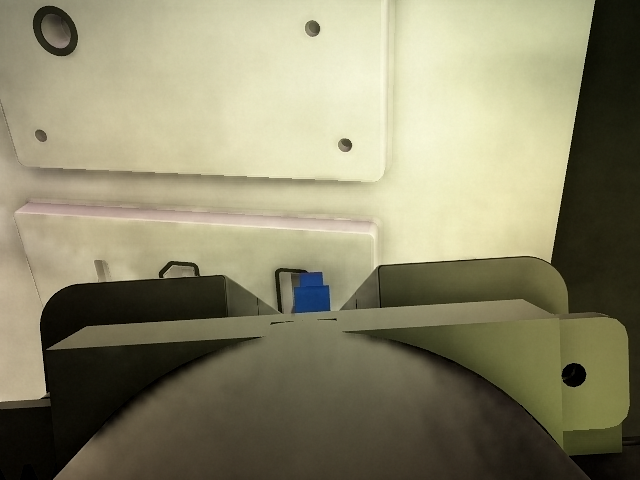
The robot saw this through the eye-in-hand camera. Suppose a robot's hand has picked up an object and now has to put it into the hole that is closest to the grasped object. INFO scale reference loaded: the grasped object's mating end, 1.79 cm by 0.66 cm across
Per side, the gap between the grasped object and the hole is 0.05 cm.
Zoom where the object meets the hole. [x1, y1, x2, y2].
[240, 220, 380, 360]
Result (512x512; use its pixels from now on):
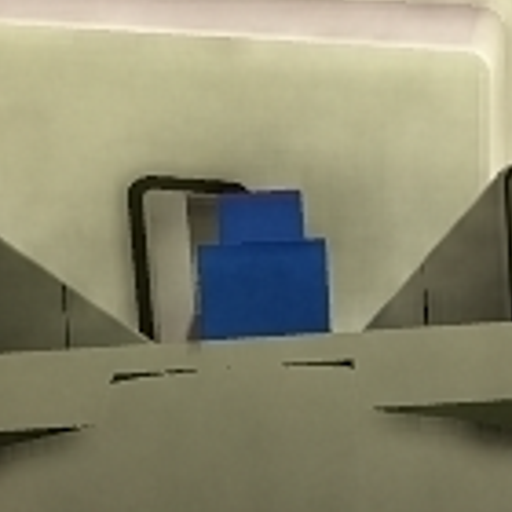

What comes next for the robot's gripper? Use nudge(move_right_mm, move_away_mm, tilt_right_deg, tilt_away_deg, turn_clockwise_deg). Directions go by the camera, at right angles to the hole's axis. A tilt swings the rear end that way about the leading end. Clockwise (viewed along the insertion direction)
nudge(-4.8, 7.0, -13, 5, 0)

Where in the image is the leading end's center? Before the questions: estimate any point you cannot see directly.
(265, 285)

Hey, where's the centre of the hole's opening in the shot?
(199, 295)

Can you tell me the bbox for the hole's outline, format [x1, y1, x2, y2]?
[147, 193, 248, 392]

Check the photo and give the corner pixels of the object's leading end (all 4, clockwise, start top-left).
(218, 193), (301, 188), (310, 373), (231, 378)

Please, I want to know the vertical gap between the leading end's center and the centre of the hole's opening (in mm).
4.7 mm

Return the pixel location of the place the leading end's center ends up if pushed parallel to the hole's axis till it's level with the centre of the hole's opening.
(277, 253)

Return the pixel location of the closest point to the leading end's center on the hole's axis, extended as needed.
(185, 327)

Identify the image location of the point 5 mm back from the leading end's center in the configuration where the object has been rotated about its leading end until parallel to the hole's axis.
(252, 321)
